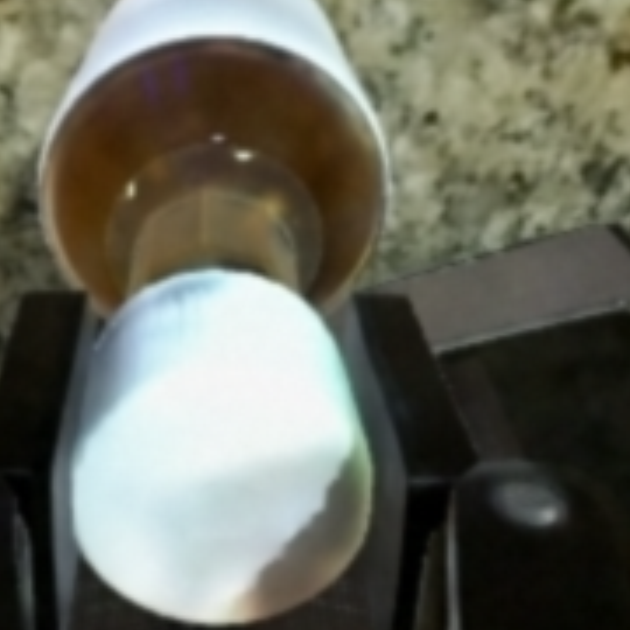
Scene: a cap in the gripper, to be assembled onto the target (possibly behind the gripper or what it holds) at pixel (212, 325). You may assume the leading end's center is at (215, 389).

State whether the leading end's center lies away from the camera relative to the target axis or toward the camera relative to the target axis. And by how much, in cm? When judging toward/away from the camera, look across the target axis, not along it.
toward, 0.33 cm
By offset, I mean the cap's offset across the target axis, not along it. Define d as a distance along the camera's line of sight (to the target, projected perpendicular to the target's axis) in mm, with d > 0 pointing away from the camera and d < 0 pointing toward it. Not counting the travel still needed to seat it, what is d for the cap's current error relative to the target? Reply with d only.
-3.3
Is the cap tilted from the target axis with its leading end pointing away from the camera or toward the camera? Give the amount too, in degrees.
0 degrees
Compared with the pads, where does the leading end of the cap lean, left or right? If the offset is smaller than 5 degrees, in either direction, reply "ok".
ok
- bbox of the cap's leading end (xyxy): [86, 270, 343, 497]
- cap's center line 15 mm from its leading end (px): (218, 461)
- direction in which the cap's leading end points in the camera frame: [-0.03, -0.39, 0.92]
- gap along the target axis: 2.26 cm
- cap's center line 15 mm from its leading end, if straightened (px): (216, 462)
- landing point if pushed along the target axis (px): (214, 304)
